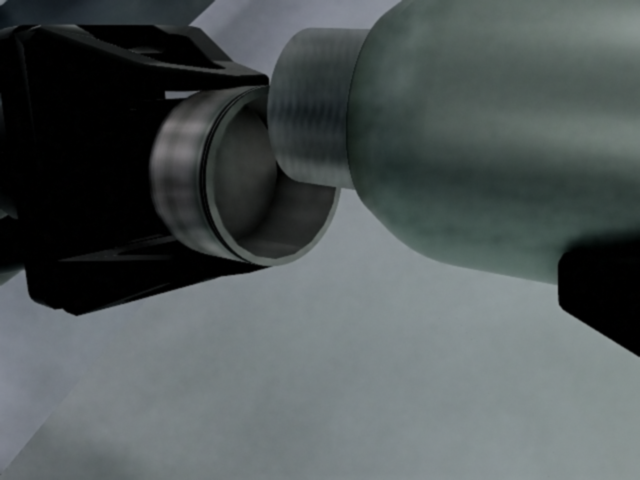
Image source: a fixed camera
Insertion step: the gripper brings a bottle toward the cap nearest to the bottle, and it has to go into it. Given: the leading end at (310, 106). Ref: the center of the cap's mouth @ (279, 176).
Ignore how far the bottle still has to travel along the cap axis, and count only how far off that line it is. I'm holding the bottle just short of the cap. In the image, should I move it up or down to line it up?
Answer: down
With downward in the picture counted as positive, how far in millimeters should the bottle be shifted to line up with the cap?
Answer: +19.9 mm
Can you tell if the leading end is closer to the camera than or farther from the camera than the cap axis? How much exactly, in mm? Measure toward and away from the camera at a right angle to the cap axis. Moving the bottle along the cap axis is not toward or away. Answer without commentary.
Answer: farther, 3.2 mm
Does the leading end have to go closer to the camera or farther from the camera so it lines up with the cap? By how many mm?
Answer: closer, 3.2 mm
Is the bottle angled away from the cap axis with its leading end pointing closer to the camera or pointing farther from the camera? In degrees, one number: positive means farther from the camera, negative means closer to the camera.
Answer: -15.0
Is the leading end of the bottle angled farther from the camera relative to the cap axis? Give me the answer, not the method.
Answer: no
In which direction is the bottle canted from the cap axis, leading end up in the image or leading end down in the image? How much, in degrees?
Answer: up, 4.0 deg
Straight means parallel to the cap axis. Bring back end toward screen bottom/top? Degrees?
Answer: Toward screen top, 4.0°
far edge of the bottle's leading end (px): (347, 109)
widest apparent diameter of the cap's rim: 165 px
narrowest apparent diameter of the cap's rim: 124 px
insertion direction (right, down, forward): [-0.70, -0.11, 0.71]
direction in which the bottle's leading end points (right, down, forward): [-0.85, -0.16, 0.49]
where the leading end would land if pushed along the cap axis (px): (289, 106)
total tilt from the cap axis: 15.5 deg
